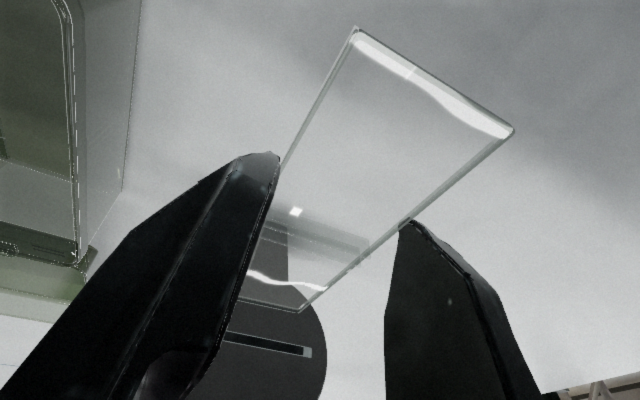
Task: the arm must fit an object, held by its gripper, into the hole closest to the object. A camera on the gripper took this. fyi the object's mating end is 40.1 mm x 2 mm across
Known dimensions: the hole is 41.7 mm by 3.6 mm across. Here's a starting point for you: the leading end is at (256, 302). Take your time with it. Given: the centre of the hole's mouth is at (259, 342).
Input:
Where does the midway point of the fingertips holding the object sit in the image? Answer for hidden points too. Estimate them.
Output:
(343, 191)
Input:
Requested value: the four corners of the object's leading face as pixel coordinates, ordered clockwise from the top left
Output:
(211, 290), (297, 309), (297, 313), (210, 295)
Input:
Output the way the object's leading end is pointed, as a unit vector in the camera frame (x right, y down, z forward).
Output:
[-0.47, 0.61, 0.64]
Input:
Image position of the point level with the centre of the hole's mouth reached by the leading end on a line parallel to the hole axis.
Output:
(250, 309)
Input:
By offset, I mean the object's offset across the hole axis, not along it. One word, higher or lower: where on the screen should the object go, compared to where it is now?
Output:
lower
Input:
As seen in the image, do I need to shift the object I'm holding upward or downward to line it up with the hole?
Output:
downward
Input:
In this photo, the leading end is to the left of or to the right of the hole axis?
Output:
Left
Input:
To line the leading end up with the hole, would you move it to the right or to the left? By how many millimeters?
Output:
Right, 6.5 mm
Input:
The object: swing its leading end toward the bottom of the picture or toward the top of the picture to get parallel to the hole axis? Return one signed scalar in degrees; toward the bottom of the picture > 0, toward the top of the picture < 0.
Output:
3
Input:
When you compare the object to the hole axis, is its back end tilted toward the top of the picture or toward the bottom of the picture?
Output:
Down
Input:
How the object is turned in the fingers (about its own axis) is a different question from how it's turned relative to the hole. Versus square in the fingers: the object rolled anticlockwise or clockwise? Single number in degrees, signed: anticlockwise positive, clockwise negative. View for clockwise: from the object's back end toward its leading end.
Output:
8
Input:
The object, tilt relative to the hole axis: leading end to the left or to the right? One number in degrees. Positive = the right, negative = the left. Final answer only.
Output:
1
